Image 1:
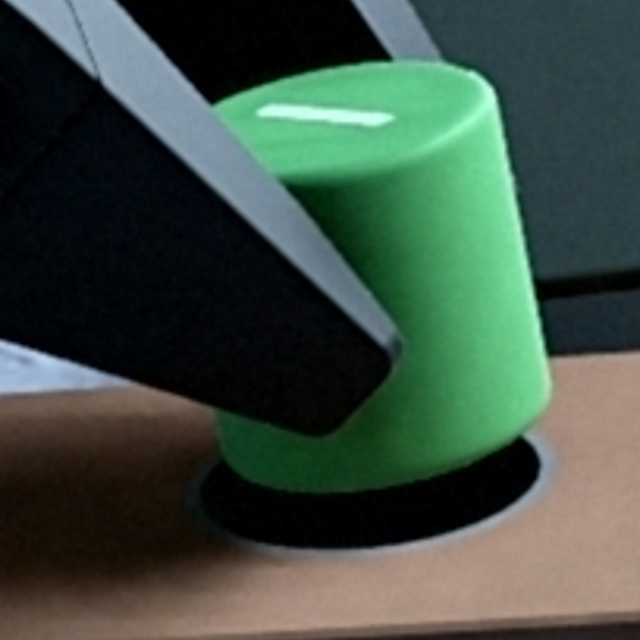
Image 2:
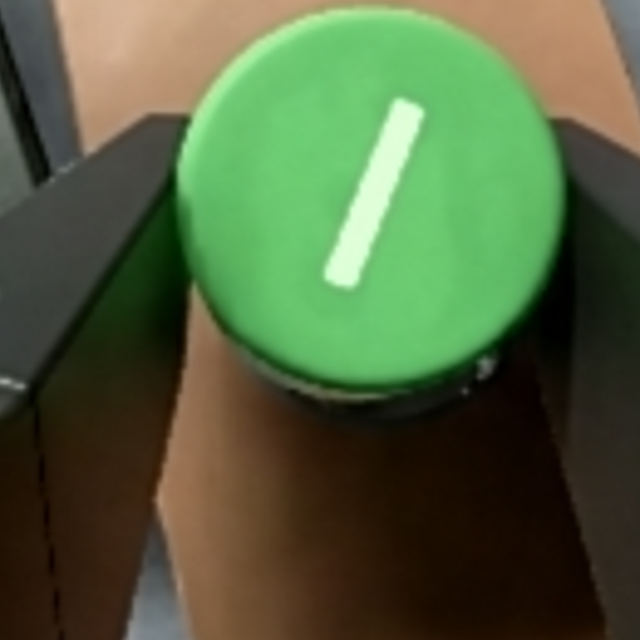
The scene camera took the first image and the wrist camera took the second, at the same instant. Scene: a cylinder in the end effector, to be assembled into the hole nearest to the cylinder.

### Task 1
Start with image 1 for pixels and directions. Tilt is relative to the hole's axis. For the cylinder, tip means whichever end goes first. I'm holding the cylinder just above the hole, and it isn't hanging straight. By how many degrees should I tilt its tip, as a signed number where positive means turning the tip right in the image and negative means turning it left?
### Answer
-5°

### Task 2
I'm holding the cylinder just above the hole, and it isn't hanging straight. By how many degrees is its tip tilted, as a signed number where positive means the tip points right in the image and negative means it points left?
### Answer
5°

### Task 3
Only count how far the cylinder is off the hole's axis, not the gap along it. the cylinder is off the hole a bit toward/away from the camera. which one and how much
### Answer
away, 2.3 mm

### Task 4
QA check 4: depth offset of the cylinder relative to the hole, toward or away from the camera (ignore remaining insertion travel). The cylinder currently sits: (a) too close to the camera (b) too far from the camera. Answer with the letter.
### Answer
b

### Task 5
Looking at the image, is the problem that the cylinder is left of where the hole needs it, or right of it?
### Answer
It's right of it.

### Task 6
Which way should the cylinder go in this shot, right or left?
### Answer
It should go left.

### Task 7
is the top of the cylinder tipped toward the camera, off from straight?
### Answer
no
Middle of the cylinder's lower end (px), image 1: (388, 429)
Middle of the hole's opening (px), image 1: (370, 479)
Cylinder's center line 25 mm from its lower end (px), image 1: (331, 154)
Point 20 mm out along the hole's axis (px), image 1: (346, 259)
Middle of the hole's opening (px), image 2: (378, 264)
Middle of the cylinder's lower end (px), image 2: (349, 246)
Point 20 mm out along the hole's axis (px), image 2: (398, 211)
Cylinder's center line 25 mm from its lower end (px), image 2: (371, 200)
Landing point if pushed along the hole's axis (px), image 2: (347, 254)
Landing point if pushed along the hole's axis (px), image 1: (392, 465)

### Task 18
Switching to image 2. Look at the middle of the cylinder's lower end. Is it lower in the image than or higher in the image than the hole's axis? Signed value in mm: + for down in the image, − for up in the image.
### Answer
-1.1
